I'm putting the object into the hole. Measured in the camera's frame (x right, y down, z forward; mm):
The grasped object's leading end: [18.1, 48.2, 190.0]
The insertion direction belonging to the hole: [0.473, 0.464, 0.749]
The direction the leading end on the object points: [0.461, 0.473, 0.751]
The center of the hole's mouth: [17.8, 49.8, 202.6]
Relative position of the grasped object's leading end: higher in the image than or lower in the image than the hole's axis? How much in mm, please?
lower, 5.3 mm

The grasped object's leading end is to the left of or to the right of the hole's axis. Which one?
right

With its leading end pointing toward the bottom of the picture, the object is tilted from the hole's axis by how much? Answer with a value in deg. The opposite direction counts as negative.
0.4

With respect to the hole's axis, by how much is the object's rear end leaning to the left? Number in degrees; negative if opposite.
-0.8
